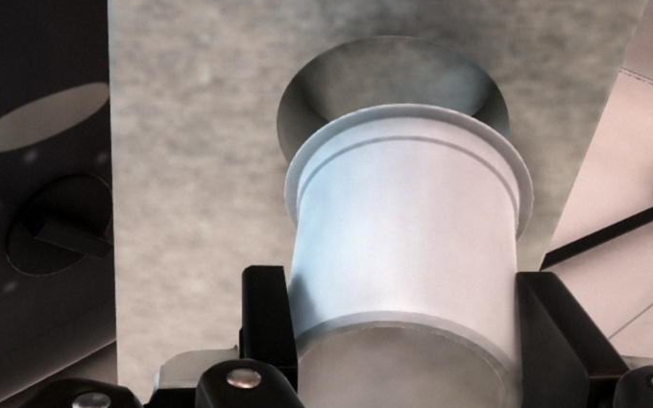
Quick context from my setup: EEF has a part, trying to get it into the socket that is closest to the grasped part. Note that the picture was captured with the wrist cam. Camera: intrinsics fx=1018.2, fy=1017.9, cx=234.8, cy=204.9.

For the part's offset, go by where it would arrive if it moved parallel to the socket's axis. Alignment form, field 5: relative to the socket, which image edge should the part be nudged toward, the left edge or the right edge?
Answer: Left edge
